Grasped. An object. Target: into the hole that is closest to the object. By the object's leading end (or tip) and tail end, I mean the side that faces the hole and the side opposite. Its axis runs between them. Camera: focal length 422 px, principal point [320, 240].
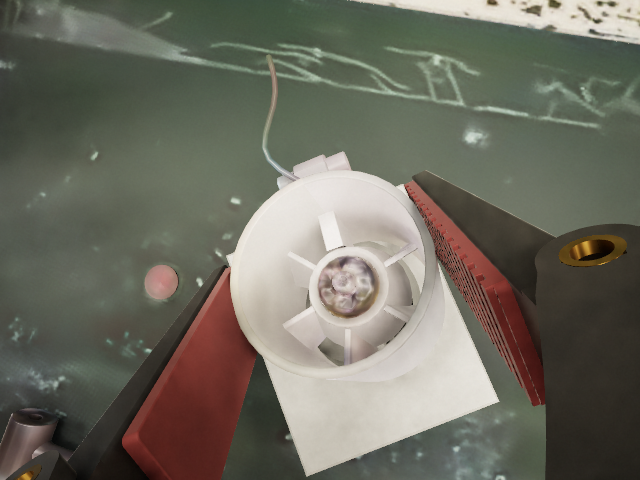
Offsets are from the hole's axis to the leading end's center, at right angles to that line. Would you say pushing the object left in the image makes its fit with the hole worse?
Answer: No
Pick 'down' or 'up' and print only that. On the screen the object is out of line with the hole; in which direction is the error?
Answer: up
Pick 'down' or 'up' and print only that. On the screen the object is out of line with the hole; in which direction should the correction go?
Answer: down
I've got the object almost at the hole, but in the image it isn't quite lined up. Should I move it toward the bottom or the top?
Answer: bottom
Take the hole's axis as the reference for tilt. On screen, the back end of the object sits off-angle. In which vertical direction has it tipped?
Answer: Up
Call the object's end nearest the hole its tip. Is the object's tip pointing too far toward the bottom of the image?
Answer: Yes
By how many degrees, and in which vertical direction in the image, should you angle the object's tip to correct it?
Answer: 12° up
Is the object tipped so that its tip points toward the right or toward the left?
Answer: Its tip points toward the right.
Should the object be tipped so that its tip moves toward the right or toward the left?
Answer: Its tip should move toward the left.
